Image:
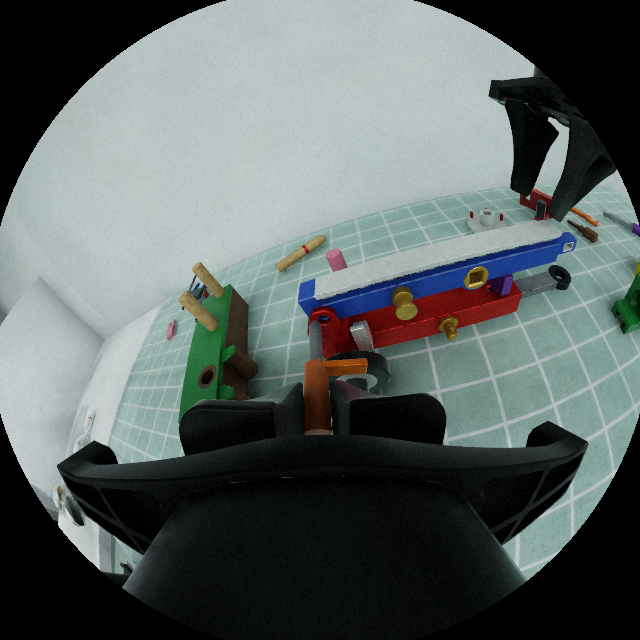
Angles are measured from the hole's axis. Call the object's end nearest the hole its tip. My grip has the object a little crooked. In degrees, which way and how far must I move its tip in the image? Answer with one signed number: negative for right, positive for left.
-3°

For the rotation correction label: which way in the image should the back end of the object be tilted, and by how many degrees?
Left, 3°

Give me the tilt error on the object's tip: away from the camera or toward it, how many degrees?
Away from the camera, 8°

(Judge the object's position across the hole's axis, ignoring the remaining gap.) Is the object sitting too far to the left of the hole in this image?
Yes
